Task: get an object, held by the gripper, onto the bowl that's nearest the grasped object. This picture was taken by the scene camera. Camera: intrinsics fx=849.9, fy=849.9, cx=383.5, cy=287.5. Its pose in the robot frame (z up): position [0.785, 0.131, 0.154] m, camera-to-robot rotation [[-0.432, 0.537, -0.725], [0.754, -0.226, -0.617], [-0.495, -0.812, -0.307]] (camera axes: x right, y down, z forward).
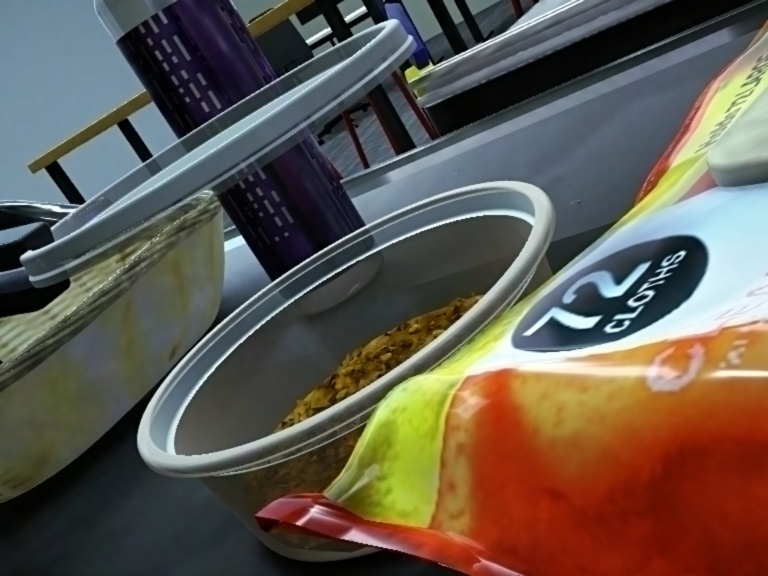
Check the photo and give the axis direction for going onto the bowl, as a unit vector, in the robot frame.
[0.00, 0.00, -1.00]
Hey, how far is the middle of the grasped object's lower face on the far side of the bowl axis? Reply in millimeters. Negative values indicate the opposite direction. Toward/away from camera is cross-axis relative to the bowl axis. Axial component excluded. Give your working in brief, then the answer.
Leading end at (226, 158), bowl at (335, 304)
Gap along the axis ≈ 41.7 mm
Pushed straight on, it lands at (304, 279)
Its miss has a component of 37.4 px away from the camera
Scale that way ≈ 0.99 px/mm
Offset = 37.4 / 0.99 = 37.8 mm
So: 37.8
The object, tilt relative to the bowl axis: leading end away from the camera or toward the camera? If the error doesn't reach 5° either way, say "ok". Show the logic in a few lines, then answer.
If it were straight, the object would be seen about 85° from end-on
It's seen about 85° from end-on
Its rear end leans 85 - 85 = 0°
So: ok
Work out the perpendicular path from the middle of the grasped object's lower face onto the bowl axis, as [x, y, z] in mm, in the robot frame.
[24.5, 28.9, 0.0]
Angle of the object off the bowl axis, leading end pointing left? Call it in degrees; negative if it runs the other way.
-1
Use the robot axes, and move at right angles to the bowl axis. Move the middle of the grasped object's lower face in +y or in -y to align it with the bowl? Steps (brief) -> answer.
Move right ≈ 3.5 mm, along [-0.70, 0.71, 0.00]
Move away from the camera ≈ -37.7 mm, along [-0.71, -0.70, 0.00]
y: 3.5 × 0.71 + -37.7 × -0.7 = 28.9 mm
So: +y
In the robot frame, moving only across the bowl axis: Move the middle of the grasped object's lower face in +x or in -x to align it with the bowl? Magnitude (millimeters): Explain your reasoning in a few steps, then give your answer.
Move right ≈ 3.5 mm, along [-0.70, 0.71, 0.00]
Move away from the camera ≈ -37.7 mm, along [-0.71, -0.70, 0.00]
x: 3.5 × -0.7 + -37.7 × -0.71 = 24.3 mm
So: +x, 24.3 mm
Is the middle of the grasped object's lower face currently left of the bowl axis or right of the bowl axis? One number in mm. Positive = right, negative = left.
-3.5
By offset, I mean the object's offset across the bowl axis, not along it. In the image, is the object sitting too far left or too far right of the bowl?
Left
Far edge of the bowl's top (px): (304, 259)
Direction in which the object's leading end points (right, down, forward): [0.50, 0.81, 0.31]
